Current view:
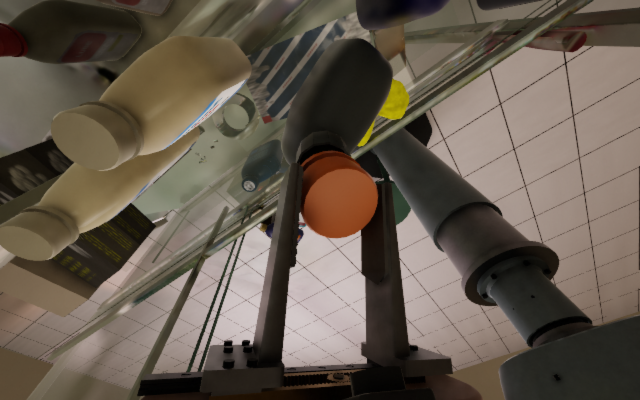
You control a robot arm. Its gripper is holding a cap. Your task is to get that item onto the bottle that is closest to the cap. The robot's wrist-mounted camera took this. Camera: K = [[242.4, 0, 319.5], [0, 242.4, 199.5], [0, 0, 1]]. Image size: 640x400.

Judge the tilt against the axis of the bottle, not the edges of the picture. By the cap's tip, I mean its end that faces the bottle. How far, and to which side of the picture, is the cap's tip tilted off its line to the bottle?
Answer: 11° to the left
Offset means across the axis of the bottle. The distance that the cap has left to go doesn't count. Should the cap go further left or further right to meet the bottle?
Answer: left
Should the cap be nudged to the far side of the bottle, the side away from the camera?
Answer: No
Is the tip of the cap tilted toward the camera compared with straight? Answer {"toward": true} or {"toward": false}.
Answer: {"toward": false}
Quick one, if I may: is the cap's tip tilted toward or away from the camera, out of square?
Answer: Away
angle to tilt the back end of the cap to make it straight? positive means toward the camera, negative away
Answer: -7°
